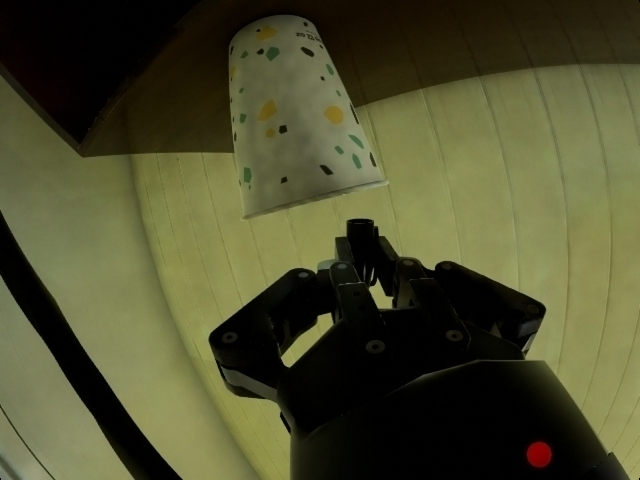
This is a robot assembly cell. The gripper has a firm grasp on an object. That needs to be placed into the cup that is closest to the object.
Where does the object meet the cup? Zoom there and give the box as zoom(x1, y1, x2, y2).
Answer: zoom(100, 30, 470, 400)
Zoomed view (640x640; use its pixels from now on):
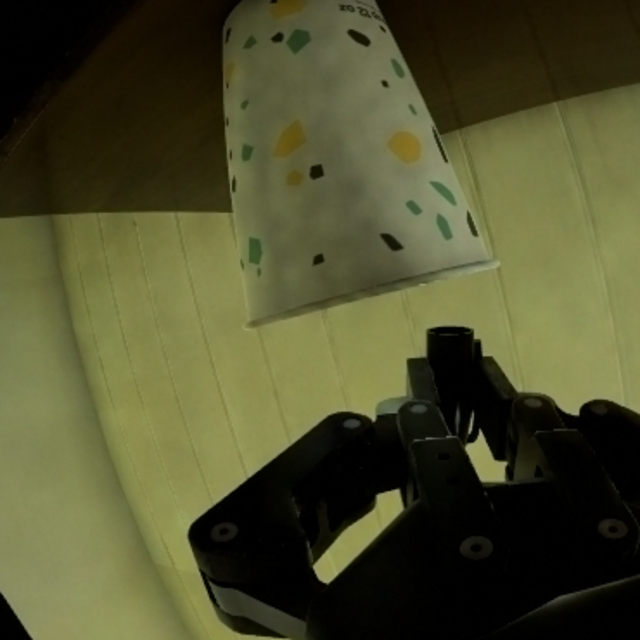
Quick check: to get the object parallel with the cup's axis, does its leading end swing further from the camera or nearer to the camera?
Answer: Further
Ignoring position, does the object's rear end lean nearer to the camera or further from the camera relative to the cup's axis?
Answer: Further
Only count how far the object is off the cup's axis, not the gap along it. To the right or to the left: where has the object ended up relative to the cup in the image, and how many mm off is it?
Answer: To the right, 24 mm
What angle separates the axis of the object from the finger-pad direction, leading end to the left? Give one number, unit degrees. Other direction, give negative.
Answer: 0.3
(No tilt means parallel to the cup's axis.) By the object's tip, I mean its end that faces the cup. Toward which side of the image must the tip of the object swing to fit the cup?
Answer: Left
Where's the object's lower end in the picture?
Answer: (450, 330)
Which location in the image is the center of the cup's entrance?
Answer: (369, 296)
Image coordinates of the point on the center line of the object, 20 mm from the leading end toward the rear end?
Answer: (450, 384)
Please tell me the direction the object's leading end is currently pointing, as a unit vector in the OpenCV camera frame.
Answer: [-0.04, -0.97, -0.25]
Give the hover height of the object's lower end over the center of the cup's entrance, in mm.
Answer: 18 mm
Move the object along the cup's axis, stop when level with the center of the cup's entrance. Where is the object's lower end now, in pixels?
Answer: (438, 280)
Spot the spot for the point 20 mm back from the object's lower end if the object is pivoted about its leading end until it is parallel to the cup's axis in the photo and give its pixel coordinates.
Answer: (462, 384)
